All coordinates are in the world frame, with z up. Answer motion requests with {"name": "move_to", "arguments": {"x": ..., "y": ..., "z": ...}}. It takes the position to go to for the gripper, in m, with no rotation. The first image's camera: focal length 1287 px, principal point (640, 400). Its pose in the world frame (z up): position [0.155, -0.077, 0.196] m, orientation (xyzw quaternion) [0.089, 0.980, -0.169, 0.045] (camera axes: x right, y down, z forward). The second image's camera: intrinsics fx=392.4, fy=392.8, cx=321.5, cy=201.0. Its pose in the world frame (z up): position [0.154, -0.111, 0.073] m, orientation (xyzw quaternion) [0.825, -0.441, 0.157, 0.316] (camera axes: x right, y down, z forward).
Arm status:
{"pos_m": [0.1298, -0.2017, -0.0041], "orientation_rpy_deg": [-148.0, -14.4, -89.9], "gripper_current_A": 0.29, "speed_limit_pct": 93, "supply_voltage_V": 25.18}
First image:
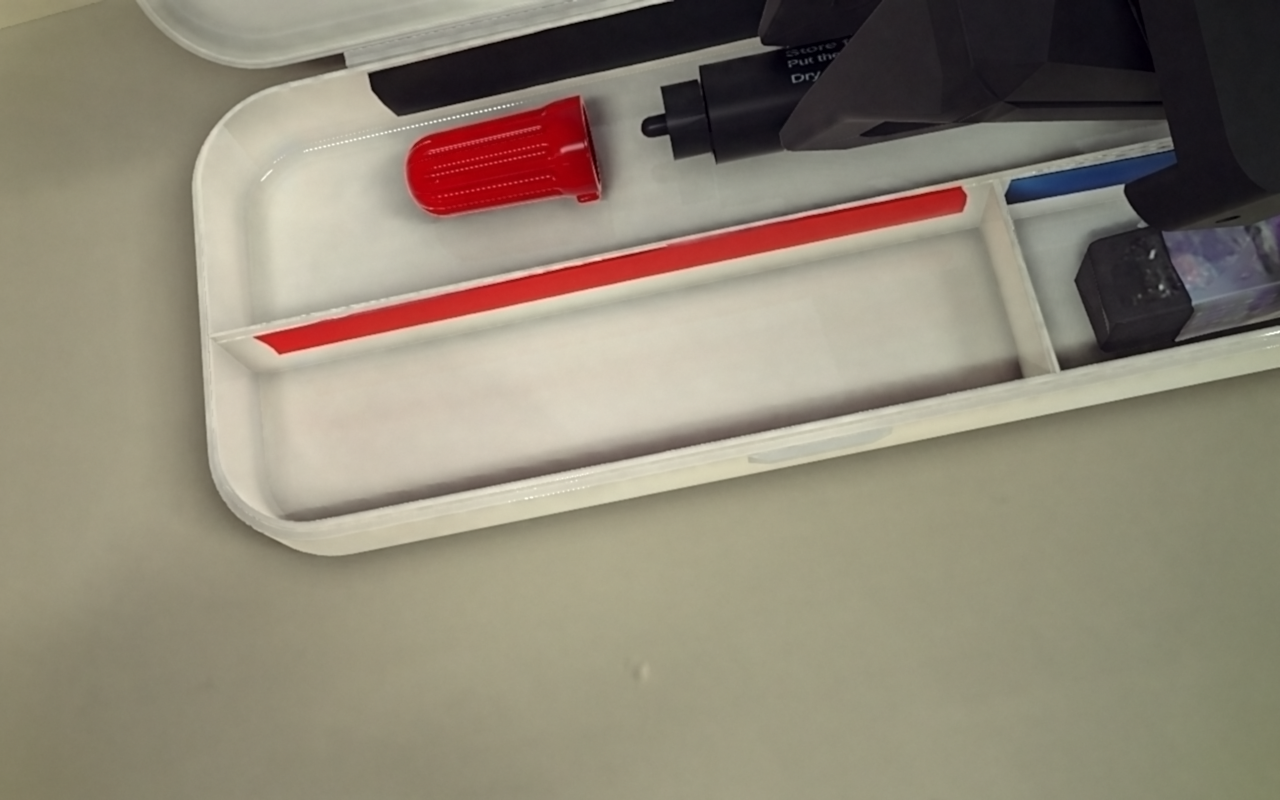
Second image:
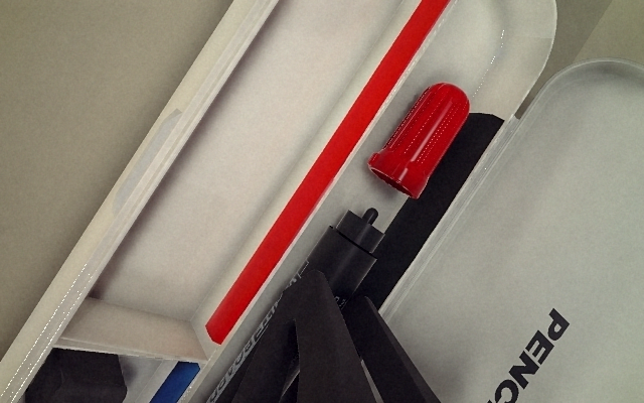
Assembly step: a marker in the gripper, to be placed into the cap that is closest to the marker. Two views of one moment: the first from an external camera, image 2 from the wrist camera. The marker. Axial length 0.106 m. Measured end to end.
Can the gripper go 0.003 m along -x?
{"name": "move_to", "arguments": {"x": 0.1268, "y": -0.2017, "z": -0.0041}}
